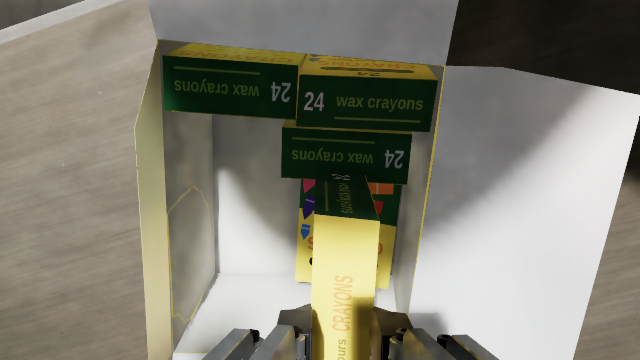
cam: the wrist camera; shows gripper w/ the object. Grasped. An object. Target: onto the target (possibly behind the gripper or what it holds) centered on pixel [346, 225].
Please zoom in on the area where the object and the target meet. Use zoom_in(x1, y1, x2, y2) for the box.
zoom_in(170, 0, 510, 340)
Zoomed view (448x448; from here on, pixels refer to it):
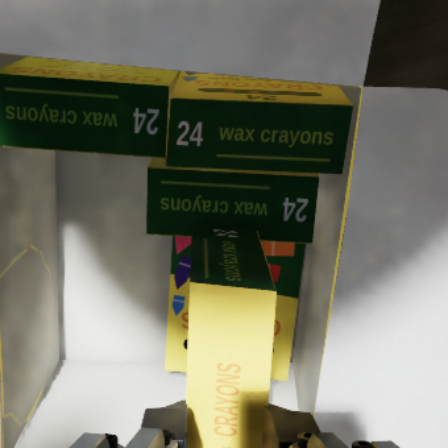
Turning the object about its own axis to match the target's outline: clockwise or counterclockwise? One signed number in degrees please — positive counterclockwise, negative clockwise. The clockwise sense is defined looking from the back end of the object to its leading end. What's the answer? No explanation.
-2.5
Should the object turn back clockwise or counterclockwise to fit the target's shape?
clockwise
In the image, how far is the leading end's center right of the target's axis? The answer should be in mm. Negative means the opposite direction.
-6.4
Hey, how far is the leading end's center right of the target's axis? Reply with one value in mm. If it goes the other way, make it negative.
-6.4
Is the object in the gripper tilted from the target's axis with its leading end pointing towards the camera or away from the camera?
away
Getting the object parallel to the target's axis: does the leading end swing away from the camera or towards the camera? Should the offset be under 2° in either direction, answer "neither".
towards
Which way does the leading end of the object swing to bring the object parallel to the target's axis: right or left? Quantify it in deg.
left, 0.6°
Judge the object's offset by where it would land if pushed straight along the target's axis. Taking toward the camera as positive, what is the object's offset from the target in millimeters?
14.3 mm
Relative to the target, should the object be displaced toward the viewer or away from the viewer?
Away from the viewer
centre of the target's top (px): (233, 297)
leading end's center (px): (219, 335)
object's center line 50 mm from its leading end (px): (216, 395)
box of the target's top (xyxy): [163, 206, 310, 380]
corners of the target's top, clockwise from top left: (174, 206), (310, 218), (286, 380), (163, 369)
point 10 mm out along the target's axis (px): (233, 305)
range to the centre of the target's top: 35.1 cm
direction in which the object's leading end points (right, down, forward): [0.05, -0.28, 0.96]
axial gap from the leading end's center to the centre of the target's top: 68.6 mm
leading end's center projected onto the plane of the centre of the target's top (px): (220, 272)
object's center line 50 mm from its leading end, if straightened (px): (218, 403)
